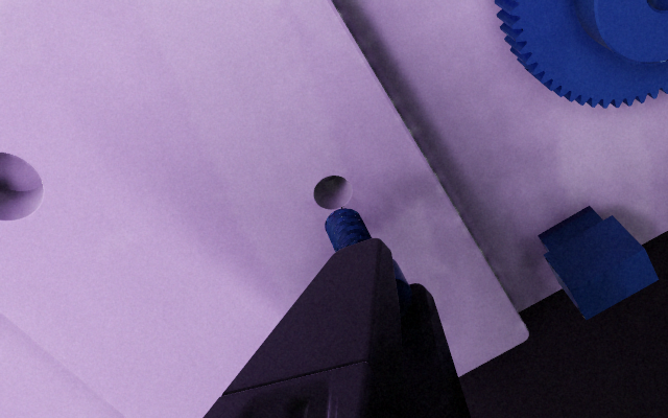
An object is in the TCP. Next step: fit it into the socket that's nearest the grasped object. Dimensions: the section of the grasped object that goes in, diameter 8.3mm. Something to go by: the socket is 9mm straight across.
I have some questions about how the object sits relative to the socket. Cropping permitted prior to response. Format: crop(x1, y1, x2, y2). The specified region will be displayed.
crop(300, 170, 430, 300)
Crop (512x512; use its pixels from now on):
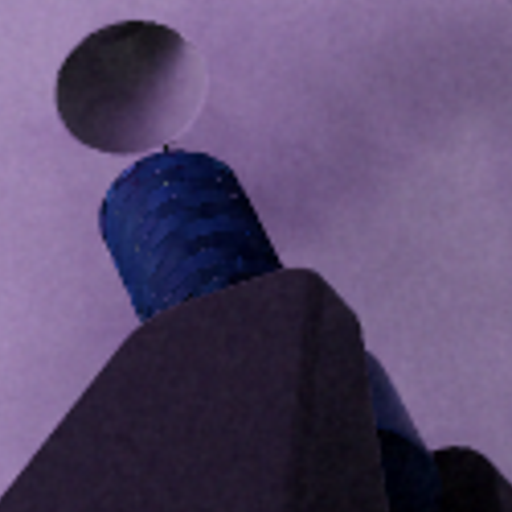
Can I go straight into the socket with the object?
No. Tilt the object's tail end 5° left and 3° towards the camera, pivoting on its leading end. Then slide it straight in.
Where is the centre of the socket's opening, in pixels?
(131, 90)
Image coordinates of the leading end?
(169, 206)
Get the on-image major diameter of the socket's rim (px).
149
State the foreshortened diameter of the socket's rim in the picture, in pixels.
129
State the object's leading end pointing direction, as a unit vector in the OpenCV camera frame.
[-0.25, -0.52, 0.82]
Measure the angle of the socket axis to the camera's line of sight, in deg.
31
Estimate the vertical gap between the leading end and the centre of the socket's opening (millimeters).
13.3
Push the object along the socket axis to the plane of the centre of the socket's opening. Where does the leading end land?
(132, 90)
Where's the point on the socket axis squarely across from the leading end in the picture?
(168, 205)
